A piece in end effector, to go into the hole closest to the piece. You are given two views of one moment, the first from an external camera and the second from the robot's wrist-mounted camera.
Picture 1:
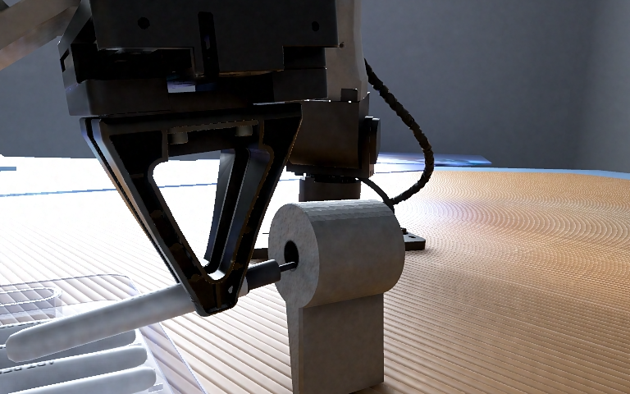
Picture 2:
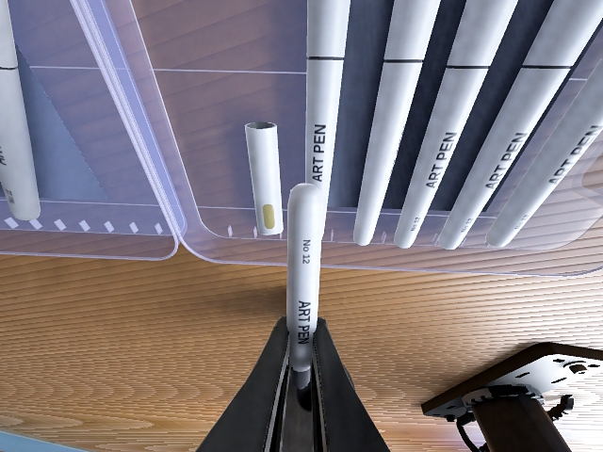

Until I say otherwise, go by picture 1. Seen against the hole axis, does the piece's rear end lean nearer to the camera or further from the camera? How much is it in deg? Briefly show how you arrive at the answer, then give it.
If it were straight, the piece would be seen about 61° from end-on
It's seen about 64° from end-on
Its rear end leans 64 - 61 = 3° further from the camera, so its leading end points nearer to the camera
So: further, 3°
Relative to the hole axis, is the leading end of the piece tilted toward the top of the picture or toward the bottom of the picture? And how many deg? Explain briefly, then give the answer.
Leading end at (295, 264)
50 mm back along its center line: (176, 300)
If it were straight, that would be at (175, 280)
The difference has a component of 20.3 px toward the bottom of the picture
At about 2.82 px/mm, that's 20.3 / 2.82 = 7.2 mm
Its rear end leans asin(7.2 / 50) = 8° that way, so its leading end points toward the top of the picture
So: up, 8°
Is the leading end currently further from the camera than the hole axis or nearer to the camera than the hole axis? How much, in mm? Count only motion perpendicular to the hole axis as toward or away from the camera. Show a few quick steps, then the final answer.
Picture 1: leading end at (295, 264), hole at (291, 255)
Picture 2: leading end at (299, 387), hole at (310, 394)
Let g be the gap along the axis, d the offset away from picture 1's camera, and s the offset downward in picture 1
s ≈ 4.0 mm
In picture 1 it looks -1.5 mm out along the axis: 0.88 g + 0.48 d - 0.01 s = -1.5
In picture 2 it looks -5.4 mm across the axis (right is positive): 0.9 d - 0.44 s = -5.4
Solving: g = 0.5 mm, d = -4.0 mm
So: nearer, 4.0 mm
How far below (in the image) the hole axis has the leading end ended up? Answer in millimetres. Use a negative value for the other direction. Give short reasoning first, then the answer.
Leading end at (295, 264), hole at (291, 255)
Gap along the axis ≈ 0.6 mm
Pushed straight in, it lands at (296, 264)
Its miss has a component of 9.5 px toward the bottom of the picture
Scale that way ≈ 2.39 px/mm
Offset = 9.5 / 2.39 = 4.0 mm
So: 4.0
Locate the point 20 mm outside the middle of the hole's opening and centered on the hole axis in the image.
(247, 260)
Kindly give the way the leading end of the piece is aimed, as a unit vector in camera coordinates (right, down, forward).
[0.84, -0.19, 0.50]
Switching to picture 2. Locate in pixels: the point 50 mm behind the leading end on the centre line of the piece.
(302, 317)
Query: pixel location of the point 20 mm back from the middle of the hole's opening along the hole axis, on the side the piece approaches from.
(312, 378)
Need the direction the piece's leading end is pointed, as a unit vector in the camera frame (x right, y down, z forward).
[-0.03, 0.88, 0.47]
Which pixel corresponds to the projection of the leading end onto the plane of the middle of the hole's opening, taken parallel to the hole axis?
(299, 387)
